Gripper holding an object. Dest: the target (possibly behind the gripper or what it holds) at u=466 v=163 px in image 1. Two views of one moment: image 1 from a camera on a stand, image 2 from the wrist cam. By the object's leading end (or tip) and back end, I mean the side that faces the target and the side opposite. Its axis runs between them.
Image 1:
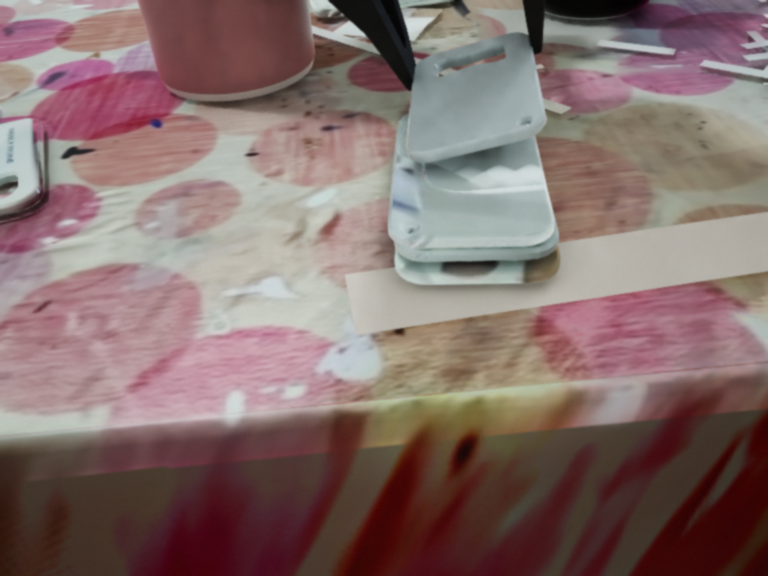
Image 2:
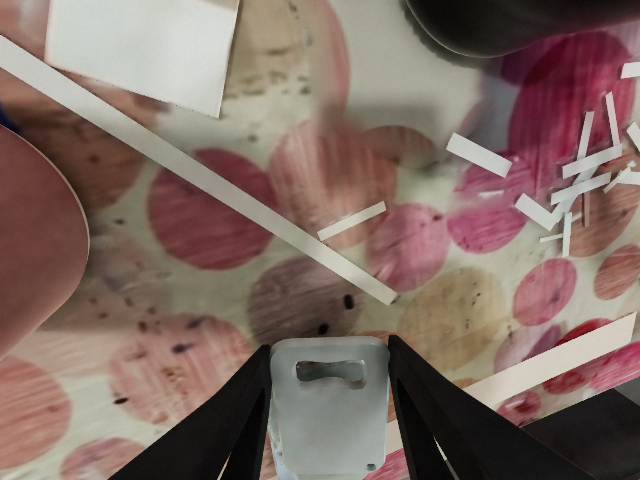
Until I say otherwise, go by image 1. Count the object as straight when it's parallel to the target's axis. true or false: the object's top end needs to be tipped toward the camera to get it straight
false

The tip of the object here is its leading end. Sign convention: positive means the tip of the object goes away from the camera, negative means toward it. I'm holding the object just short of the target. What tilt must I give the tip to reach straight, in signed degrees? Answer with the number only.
-2

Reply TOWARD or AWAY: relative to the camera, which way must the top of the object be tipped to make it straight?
AWAY

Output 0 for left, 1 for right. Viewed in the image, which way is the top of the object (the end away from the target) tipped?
0

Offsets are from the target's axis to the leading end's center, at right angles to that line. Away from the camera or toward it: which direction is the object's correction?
Toward the camera.

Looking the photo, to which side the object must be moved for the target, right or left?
Left

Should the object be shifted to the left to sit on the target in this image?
Yes

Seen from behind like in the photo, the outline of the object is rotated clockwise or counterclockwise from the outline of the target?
clockwise

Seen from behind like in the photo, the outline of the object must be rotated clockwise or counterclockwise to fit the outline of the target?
counterclockwise
